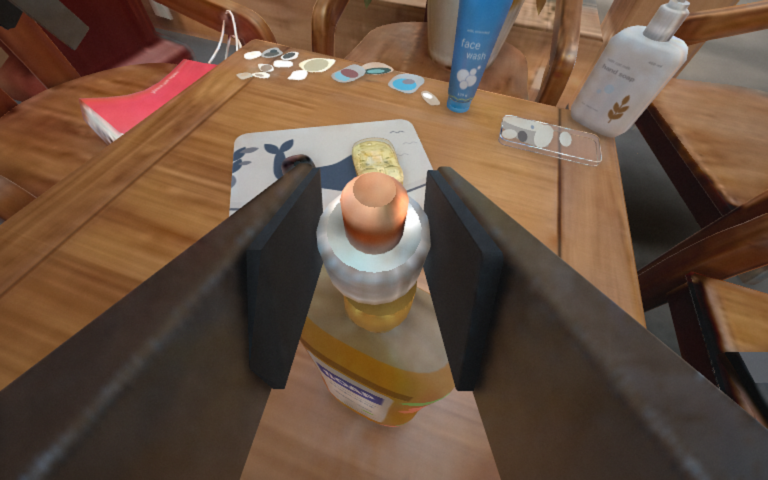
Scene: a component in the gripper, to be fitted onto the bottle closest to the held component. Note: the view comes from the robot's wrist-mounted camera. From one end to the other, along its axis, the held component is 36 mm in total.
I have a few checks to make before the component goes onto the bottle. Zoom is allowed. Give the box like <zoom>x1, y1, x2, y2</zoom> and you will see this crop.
<zoom>250, 110, 530, 390</zoom>
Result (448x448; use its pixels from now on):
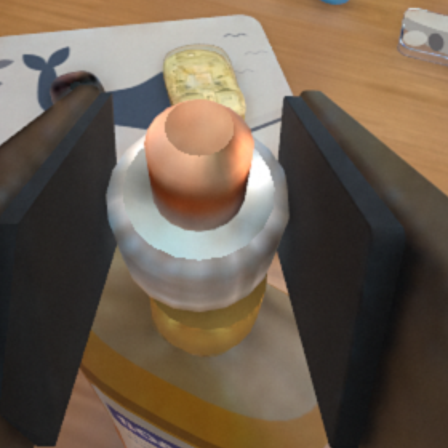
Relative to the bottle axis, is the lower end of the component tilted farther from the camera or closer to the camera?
farther
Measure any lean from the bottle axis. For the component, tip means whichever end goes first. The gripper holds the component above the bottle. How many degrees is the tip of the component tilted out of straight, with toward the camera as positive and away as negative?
-8°
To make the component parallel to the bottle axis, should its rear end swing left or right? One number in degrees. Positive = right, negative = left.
1
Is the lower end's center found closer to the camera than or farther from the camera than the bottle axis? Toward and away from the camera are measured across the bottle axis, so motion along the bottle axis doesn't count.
farther
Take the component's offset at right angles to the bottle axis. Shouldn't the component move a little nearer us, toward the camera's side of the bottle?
Yes
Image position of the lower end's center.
(198, 235)
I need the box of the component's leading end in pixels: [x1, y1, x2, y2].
[121, 168, 275, 311]
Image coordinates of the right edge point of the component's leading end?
(276, 239)
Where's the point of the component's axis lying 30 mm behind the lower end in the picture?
(199, 151)
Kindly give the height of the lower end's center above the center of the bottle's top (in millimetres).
7.1 mm
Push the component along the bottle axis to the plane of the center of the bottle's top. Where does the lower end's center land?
(197, 252)
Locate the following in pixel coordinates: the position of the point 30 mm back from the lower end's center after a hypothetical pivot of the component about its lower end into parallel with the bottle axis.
(202, 130)
